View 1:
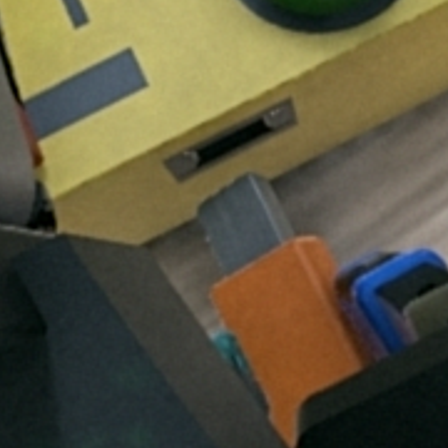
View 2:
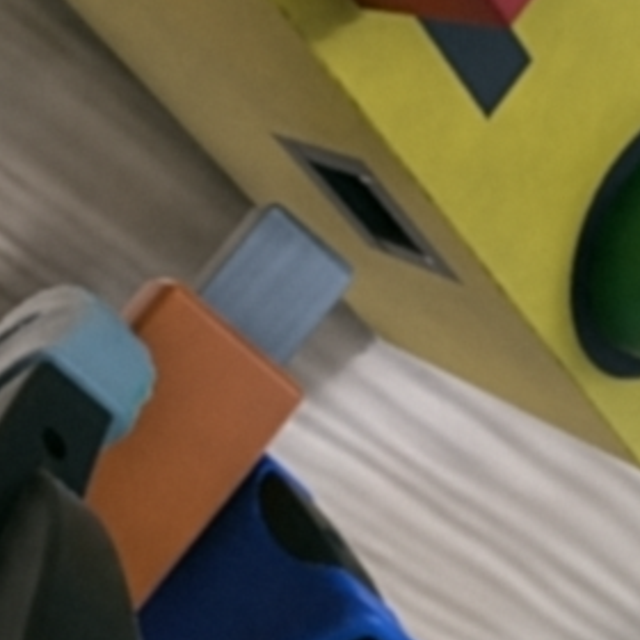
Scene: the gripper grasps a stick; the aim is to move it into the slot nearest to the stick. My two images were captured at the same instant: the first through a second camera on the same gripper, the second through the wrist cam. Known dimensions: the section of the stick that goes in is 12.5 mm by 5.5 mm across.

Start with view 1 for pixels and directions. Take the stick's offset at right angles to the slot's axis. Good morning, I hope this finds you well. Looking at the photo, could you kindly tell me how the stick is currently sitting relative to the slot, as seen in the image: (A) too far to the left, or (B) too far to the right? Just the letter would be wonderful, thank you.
A
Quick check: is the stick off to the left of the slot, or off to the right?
It's off to the left.
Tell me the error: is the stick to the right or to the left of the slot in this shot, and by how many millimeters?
To the left, 4.2 millimeters
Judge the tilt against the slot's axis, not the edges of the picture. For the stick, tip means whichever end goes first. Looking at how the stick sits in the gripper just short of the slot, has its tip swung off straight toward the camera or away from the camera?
Its tip has swung 2° toward the camera.
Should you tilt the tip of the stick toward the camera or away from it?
away
